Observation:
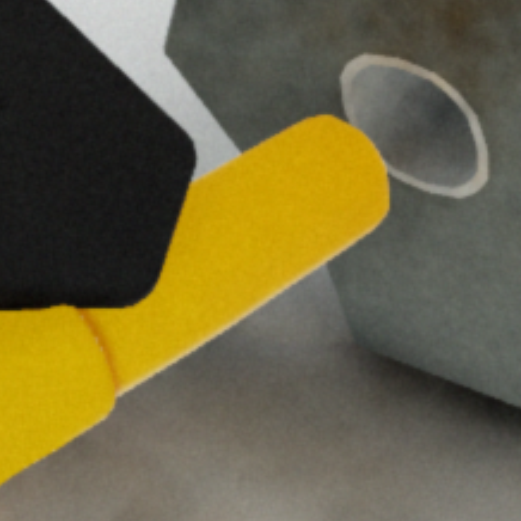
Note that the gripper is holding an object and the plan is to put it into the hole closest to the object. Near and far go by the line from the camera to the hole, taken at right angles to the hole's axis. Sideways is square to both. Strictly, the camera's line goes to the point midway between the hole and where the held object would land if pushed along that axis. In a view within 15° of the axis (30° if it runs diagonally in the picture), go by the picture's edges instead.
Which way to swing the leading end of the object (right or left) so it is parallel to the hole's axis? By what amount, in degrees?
Left, 14°
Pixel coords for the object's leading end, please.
[358, 162]
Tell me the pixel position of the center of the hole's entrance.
[413, 127]
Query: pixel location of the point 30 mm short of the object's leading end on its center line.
[75, 337]
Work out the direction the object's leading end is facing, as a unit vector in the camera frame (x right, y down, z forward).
[0.69, -0.48, 0.54]
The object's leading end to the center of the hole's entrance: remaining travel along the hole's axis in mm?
6.7 mm
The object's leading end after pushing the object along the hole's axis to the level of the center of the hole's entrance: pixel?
[400, 116]
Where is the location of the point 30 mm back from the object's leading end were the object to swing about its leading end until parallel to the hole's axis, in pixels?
[140, 401]
